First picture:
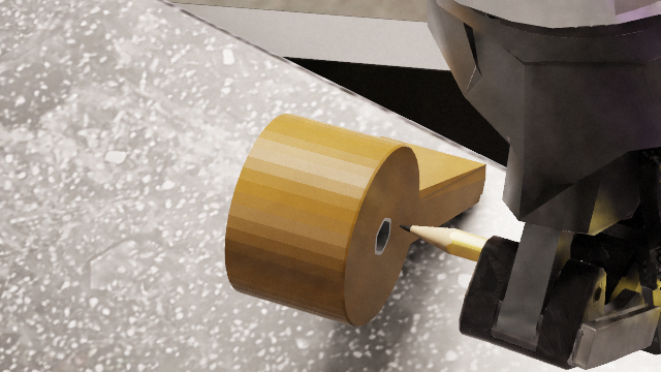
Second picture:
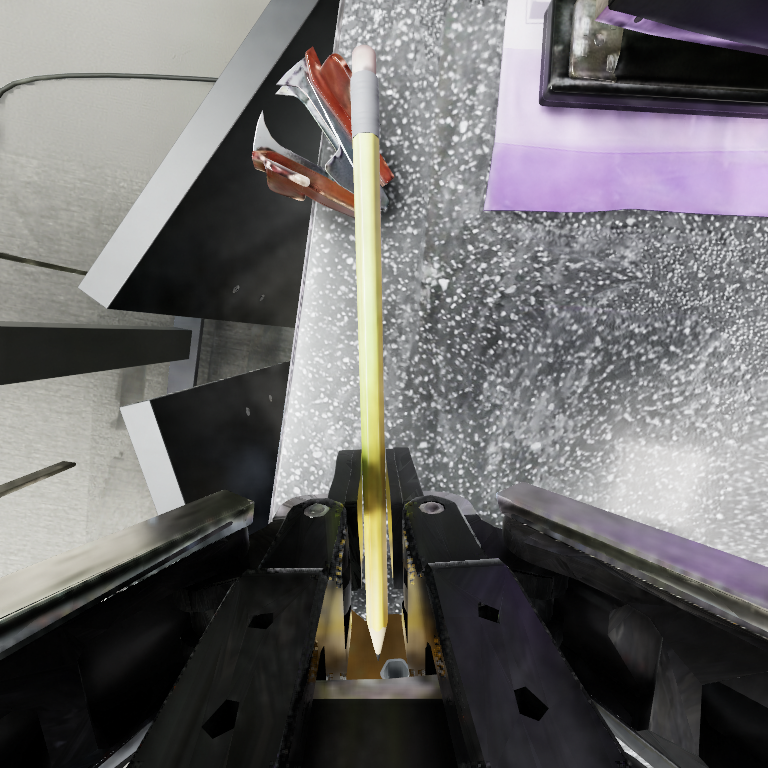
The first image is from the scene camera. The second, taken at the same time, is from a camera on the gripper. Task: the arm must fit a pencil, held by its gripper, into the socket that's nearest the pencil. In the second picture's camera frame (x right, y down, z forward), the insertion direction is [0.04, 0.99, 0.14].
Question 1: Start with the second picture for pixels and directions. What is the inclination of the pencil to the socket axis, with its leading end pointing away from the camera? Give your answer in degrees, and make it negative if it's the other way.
0
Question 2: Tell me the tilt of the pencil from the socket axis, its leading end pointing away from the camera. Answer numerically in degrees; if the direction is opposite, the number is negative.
0
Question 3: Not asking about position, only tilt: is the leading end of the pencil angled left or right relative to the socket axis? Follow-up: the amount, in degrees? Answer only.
1° left
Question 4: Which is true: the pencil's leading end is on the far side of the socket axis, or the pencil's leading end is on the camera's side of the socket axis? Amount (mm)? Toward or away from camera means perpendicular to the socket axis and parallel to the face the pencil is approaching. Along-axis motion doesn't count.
3.3 mm to the far side
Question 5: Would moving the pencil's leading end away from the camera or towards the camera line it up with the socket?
towards
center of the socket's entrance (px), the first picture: (382, 236)
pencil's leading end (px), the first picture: (399, 225)
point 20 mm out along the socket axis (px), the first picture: (452, 256)
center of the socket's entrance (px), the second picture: (396, 672)
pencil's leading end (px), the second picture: (378, 660)
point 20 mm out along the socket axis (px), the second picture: (394, 622)
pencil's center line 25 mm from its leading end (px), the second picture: (376, 598)
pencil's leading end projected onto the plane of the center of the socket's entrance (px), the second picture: (378, 664)
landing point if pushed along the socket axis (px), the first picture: (393, 224)
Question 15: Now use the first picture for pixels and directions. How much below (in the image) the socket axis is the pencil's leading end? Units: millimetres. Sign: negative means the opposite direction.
-3.9
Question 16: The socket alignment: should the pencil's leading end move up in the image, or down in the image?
down
